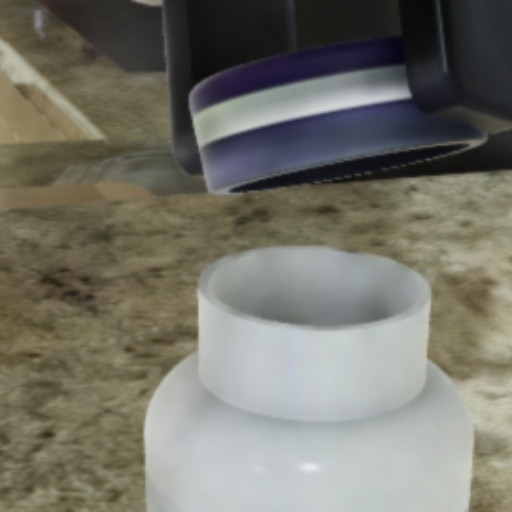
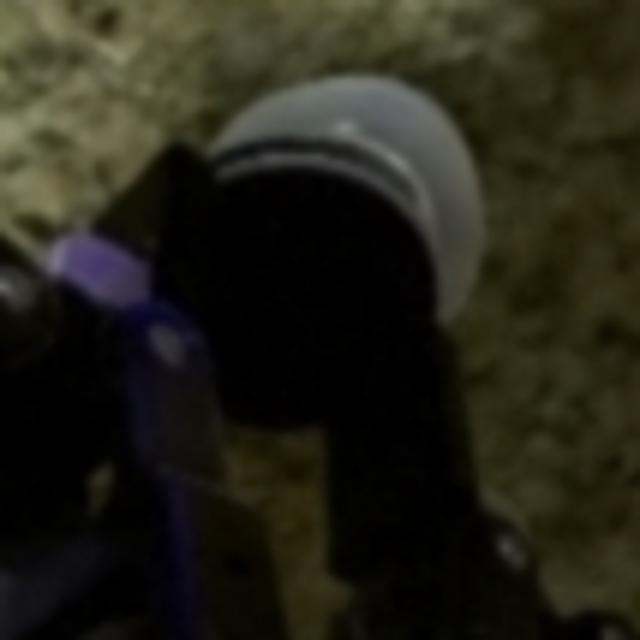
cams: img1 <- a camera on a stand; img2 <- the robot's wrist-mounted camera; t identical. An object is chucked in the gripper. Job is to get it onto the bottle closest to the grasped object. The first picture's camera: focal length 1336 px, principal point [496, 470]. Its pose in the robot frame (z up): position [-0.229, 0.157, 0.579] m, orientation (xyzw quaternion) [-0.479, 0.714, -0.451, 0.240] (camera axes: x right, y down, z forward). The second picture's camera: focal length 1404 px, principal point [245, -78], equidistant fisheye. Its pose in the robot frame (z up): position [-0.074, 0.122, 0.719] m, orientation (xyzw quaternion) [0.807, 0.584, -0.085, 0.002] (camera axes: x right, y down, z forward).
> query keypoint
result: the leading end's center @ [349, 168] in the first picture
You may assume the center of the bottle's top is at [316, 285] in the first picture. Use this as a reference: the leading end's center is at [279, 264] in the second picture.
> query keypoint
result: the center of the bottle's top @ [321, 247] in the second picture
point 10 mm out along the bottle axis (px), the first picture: [317, 219]
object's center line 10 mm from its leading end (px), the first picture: [335, 96]
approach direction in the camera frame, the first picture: [-0.09, 0.87, 0.48]
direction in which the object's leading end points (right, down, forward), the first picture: [0.19, 0.97, 0.18]
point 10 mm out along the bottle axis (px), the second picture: [315, 256]
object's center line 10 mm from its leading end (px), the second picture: [288, 299]
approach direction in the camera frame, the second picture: [0.14, 0.10, 0.99]
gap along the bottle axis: 18 mm
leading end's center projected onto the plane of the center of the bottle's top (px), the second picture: [293, 247]
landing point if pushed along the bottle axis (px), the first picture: [345, 286]
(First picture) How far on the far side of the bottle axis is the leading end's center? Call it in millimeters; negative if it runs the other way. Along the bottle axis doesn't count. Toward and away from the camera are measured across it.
0
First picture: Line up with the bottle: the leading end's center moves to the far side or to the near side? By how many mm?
0 mm
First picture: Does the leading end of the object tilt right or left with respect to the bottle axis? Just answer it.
right
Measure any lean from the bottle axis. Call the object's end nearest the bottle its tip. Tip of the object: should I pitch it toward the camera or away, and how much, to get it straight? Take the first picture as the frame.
Away, 20.2°
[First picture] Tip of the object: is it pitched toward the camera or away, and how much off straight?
Toward, 20.2°
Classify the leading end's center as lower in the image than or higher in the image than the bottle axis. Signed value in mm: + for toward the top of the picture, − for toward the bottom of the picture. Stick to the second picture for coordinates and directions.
0
